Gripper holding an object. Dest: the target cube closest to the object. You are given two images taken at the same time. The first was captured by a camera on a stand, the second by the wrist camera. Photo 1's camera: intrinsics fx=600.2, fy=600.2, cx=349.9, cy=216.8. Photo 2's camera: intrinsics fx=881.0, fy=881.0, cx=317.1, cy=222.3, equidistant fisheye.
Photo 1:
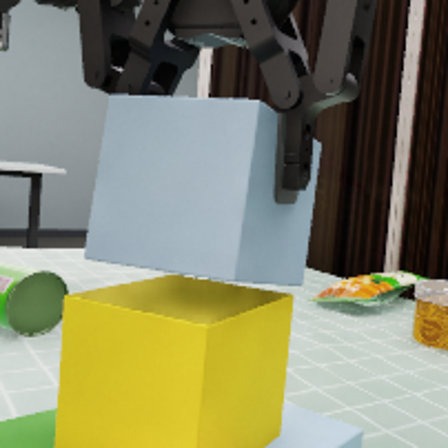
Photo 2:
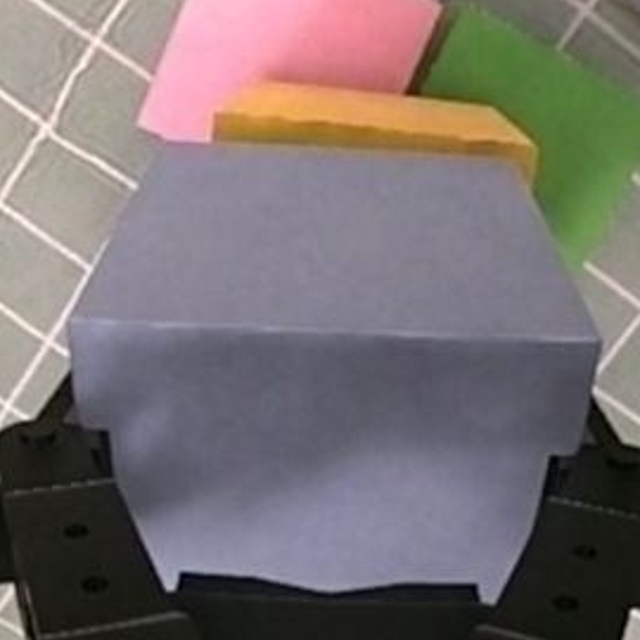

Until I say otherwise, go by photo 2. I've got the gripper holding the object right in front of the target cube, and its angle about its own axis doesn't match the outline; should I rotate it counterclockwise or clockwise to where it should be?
Rotate it 3° clockwise.

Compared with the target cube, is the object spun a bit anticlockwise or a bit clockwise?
anticlockwise

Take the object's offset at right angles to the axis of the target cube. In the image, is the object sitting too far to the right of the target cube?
No

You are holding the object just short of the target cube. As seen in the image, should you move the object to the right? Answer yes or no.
Yes

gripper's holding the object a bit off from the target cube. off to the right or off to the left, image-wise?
to the left

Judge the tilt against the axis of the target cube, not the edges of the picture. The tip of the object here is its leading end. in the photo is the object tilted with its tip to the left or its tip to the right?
left

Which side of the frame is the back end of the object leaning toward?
Right

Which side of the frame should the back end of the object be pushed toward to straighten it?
Left

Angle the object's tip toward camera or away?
away

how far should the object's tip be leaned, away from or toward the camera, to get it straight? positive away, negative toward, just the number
+10°

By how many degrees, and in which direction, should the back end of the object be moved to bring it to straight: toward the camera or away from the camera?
10°, toward the camera
